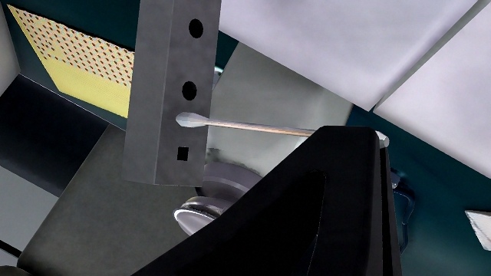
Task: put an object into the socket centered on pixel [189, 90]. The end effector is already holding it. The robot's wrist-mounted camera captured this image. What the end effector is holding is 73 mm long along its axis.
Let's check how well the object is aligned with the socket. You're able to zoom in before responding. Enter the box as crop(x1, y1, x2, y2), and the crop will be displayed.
crop(140, 30, 290, 180)
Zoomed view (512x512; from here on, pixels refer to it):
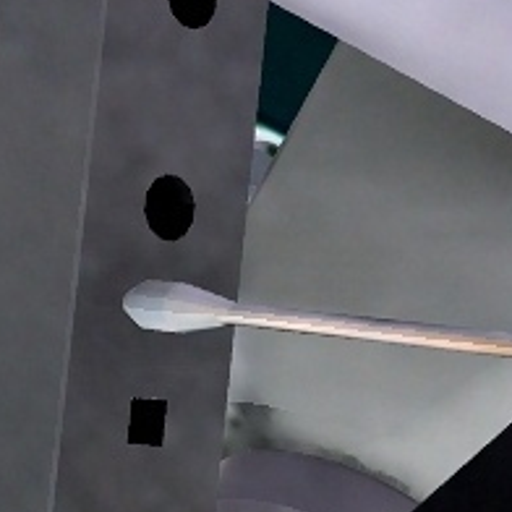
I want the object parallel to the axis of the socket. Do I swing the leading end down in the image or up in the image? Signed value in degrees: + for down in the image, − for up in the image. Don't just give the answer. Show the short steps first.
Leading end at (132, 302)
30 mm back along its center line: (367, 328)
If it were straight, that would be at (376, 310)
The difference has a component of 18.0 px down in the image
At about 12.44 px/mm, that's 18.0 / 12.44 = 1.4 mm
Its back end leans asin(1.4 / 30) = 3° that way, so its leading end points up in the image
Answer: 3
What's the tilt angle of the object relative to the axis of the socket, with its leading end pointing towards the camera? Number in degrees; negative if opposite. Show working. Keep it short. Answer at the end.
Leading end at (132, 302)
30 mm back along its center line: (367, 328)
If it were straight, that would be at (376, 310)
The difference has a component of 8.4 px closer to the camera
At about 8.37 px/mm, that's 8.4 / 8.37 = 1.0 mm
Its back end leans asin(1.0 / 30) = 2° that way, so its leading end points farther from the camera
Answer: -2
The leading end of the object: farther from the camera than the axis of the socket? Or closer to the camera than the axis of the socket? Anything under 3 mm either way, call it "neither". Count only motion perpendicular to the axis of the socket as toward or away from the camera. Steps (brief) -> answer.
Leading end at (132, 302), socket at (170, 207)
Gap along the axis ≈ 1.7 mm
Pushed straight in, it lands at (120, 302)
Its miss has a component of 49.5 px closer to the camera
Scale that way ≈ 8.2 px/mm
Offset = 49.5 / 8.2 = 6.0 mm
Answer: Closer
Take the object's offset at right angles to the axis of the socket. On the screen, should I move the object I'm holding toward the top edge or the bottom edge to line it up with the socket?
top
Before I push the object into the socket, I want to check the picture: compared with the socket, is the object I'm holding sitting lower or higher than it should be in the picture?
lower
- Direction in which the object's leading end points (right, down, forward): [-0.71, -0.09, 0.70]
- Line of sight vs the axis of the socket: 42 deg
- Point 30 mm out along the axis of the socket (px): (411, 203)
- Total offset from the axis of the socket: 10.6 mm
